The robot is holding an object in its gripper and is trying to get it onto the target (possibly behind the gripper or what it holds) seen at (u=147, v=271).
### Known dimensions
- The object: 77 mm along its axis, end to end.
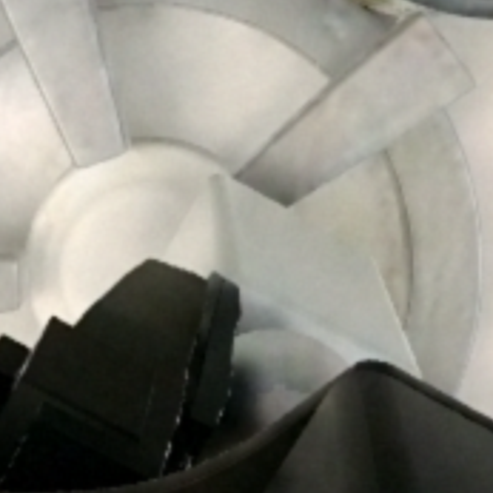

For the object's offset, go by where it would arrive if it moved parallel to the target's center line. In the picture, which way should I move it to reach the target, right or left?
left
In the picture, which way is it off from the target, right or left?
right
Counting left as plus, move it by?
19 mm
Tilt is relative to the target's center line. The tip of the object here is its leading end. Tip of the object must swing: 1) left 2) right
2
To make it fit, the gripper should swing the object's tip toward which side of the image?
Right
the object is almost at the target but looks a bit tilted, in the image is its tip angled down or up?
its tip is angled up.
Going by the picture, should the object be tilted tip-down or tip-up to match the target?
tip-down
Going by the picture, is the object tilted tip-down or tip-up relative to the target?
tip-up
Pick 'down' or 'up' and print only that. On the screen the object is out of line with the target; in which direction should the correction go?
up
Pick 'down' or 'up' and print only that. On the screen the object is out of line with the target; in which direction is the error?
down
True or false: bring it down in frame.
False
